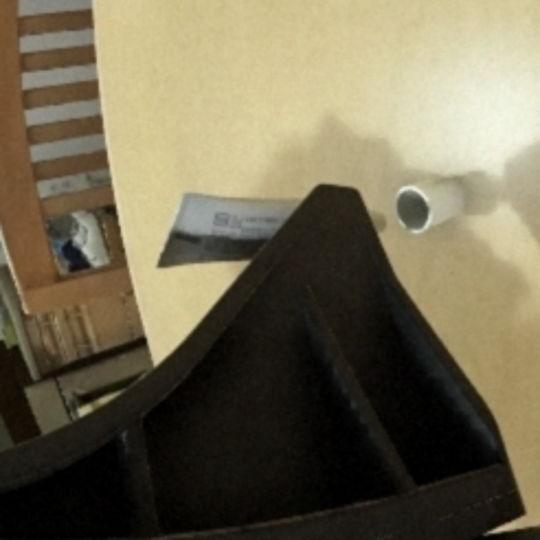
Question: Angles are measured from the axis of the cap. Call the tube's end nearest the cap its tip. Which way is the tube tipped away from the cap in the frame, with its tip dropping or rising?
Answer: dropping

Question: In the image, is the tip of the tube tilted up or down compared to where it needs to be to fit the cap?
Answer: down
